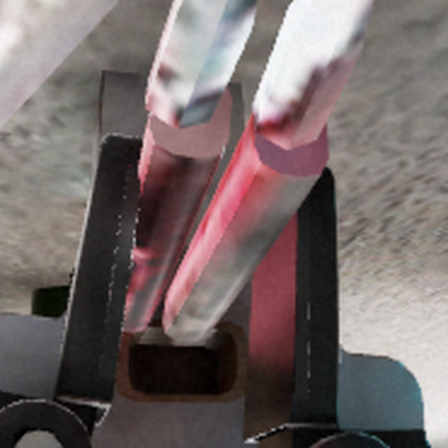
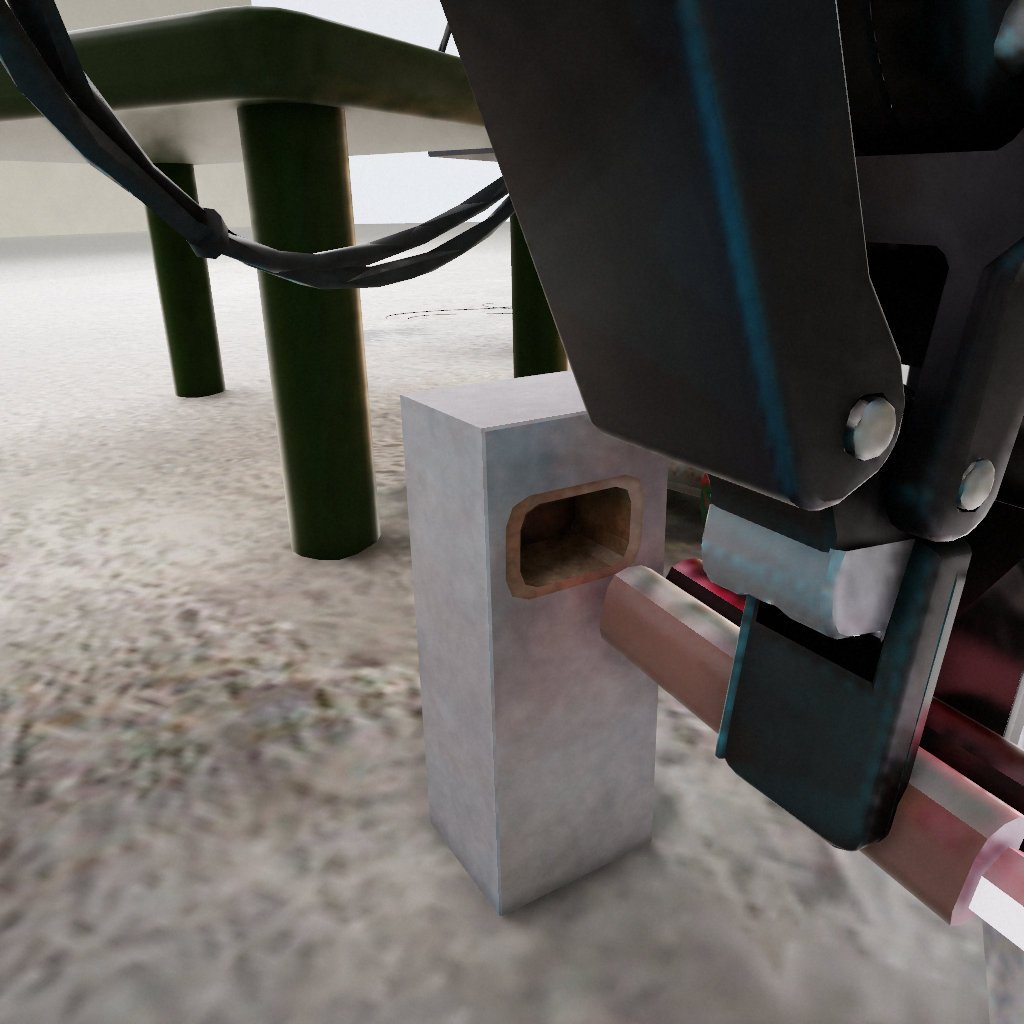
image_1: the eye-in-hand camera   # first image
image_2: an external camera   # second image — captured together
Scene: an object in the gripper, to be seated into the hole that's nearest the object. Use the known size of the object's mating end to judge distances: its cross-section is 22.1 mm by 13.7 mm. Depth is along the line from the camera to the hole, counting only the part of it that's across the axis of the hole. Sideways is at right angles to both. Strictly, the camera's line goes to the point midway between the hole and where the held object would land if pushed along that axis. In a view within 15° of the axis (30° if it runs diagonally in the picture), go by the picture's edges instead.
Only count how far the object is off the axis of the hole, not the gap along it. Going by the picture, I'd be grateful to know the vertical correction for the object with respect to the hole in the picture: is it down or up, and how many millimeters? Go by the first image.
Down, 9 mm
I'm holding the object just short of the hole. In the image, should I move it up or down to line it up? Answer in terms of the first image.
down
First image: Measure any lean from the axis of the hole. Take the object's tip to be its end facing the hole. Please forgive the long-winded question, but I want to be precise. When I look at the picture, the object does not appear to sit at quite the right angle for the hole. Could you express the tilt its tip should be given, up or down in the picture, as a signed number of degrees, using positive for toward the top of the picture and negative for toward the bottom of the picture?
+5°
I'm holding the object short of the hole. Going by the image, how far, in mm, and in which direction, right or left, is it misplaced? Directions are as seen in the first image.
7 mm, left
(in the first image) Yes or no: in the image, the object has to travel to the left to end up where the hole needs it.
No
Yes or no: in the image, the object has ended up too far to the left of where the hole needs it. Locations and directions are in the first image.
Yes
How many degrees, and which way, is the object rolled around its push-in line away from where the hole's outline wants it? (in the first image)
7° clockwise.
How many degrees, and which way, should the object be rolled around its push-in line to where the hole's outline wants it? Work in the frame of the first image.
7° counterclockwise.
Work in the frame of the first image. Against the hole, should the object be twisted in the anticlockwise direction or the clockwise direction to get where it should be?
anticlockwise
